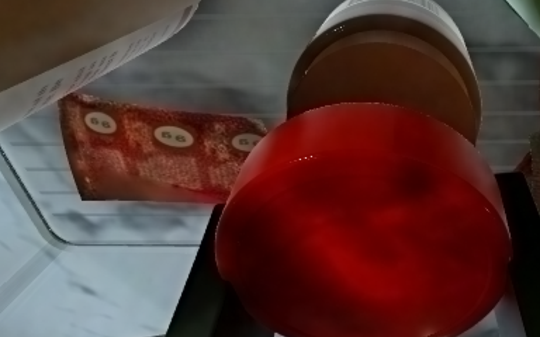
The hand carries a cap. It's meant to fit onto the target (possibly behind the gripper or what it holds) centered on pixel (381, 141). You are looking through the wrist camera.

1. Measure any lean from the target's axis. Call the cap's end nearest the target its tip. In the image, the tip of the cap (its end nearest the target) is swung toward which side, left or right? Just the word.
left
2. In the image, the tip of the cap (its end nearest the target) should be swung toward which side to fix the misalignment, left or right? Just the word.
right
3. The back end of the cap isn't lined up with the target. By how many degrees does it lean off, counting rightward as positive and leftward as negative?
+2°
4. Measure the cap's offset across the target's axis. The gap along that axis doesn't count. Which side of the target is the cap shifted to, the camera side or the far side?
The far side, 3.7 mm.
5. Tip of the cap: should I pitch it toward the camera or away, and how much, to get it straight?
Away, 5°
